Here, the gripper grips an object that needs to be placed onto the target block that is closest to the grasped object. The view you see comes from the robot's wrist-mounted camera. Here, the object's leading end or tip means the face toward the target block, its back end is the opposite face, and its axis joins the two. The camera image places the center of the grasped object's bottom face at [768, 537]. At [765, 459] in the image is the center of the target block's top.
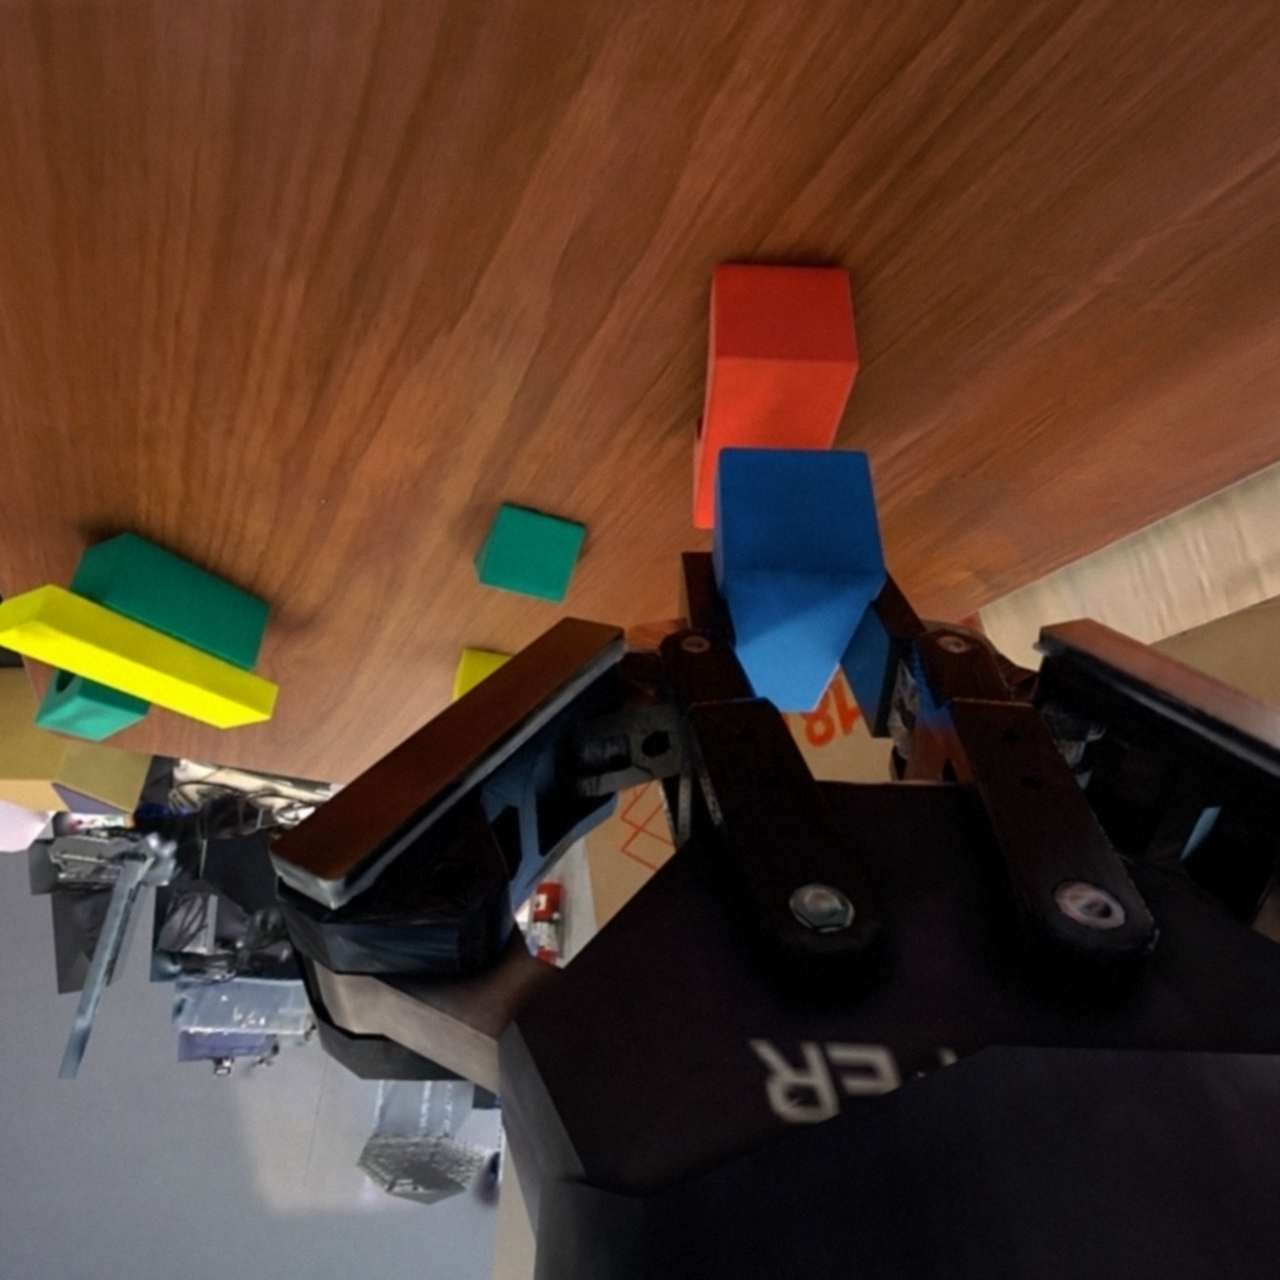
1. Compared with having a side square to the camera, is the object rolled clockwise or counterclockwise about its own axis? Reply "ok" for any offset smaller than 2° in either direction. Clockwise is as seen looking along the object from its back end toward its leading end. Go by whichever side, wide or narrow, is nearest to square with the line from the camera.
clockwise
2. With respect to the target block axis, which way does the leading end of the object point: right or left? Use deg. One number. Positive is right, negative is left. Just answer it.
-1
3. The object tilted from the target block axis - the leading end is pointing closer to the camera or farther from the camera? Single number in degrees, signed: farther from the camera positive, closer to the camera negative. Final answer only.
1
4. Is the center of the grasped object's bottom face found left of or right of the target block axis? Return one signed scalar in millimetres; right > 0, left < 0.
-0.1
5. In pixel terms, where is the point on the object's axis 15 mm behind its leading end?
[772, 595]
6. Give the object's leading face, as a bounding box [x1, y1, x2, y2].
[693, 443, 869, 607]
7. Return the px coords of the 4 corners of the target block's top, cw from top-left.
[714, 359], [861, 365], [802, 533], [692, 529]
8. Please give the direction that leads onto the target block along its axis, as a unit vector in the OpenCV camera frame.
[0.04, -0.89, 0.45]
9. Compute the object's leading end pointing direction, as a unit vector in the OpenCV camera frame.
[0.01, -0.88, 0.47]
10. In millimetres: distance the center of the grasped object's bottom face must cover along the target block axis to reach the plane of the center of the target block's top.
22.4 mm
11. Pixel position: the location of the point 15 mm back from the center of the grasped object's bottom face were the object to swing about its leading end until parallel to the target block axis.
[770, 596]
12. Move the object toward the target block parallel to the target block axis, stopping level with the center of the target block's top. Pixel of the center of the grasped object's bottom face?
[764, 458]
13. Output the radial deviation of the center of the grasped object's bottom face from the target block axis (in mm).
0.3
